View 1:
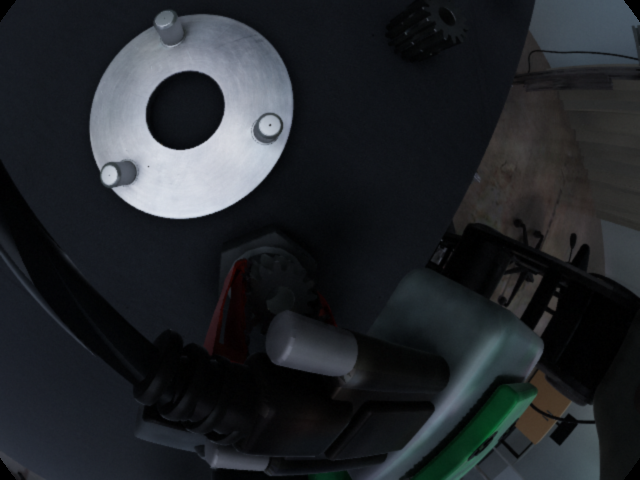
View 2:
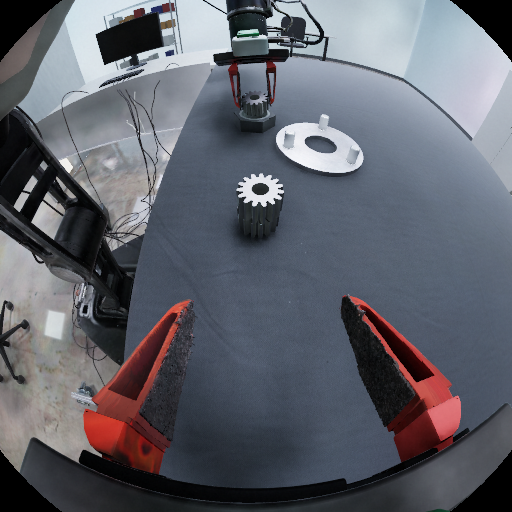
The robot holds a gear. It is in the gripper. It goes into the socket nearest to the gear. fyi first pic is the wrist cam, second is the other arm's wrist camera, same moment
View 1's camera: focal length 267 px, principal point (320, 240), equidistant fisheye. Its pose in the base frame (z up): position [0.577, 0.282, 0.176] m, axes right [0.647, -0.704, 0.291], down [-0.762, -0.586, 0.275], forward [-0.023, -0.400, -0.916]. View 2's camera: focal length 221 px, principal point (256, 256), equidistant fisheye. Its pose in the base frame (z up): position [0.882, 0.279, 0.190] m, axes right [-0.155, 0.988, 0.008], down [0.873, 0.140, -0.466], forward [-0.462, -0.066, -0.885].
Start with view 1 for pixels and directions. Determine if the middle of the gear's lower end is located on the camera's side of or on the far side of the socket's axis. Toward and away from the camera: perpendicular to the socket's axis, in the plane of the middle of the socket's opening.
camera's side
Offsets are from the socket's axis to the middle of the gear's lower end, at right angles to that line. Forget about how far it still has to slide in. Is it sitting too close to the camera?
Yes
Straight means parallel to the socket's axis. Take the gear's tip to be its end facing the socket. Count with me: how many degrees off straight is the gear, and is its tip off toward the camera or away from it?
8 degrees, away from the camera.
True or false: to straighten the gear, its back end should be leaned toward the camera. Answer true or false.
false
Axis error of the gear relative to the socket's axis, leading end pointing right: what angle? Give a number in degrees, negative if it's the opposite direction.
-12
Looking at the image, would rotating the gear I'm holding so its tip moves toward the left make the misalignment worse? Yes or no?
Yes
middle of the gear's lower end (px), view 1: (266, 288)
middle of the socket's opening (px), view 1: (266, 285)
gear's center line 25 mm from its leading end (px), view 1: (280, 300)
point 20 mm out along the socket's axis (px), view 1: (270, 299)
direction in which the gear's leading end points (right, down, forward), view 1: [-0.46, -0.10, 0.88]
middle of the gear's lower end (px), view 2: (255, 109)
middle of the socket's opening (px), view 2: (254, 113)
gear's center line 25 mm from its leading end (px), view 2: (254, 97)
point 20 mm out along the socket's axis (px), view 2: (254, 102)
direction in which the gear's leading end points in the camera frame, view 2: [0.06, 0.24, 0.97]
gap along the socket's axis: 8.8 mm
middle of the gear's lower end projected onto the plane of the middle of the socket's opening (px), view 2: (255, 113)
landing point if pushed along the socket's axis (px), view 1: (265, 282)
